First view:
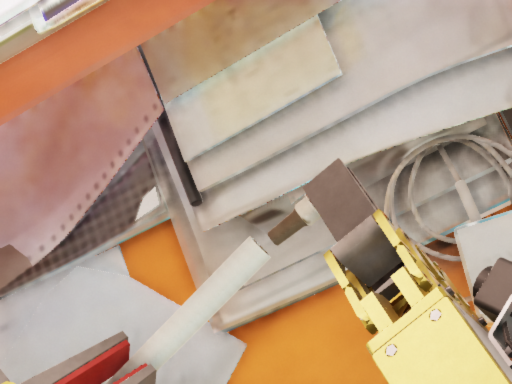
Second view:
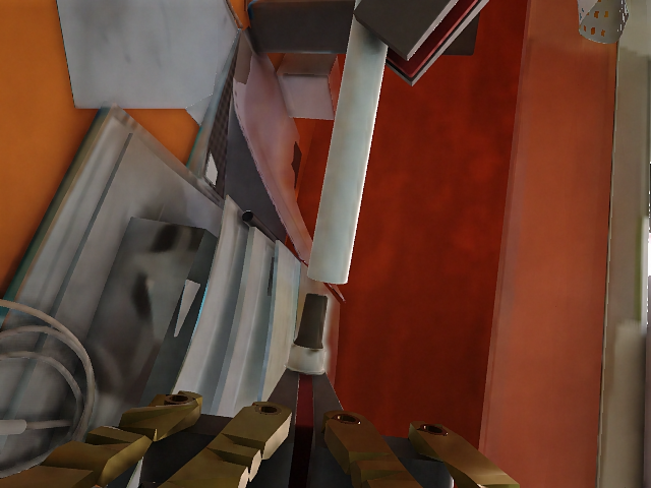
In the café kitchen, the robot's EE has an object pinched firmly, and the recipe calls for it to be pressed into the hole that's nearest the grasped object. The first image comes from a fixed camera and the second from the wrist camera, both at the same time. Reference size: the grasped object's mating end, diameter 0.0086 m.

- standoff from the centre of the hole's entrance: 6.4 mm
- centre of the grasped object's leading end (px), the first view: [272, 239]
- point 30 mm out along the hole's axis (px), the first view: [303, 203]
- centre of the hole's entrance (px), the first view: [260, 246]
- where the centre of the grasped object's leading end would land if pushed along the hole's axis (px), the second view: [320, 277]

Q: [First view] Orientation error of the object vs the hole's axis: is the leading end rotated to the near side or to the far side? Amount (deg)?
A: far side, 5°

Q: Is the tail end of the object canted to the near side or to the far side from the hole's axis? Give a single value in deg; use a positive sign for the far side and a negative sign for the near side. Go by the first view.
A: -5

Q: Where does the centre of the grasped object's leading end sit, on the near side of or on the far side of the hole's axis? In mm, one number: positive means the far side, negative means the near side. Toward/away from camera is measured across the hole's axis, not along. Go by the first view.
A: 1.8
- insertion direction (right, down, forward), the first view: [-0.70, 0.71, 0.03]
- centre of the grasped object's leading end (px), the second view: [317, 294]
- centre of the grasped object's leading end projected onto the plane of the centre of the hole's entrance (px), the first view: [263, 248]
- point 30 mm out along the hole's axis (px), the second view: [313, 356]
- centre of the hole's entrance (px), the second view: [326, 278]

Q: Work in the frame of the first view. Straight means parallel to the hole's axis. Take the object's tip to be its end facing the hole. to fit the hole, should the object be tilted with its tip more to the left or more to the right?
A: right

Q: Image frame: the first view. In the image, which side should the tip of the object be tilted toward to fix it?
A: Right
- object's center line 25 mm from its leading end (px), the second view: [305, 362]
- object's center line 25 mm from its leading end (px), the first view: [311, 208]
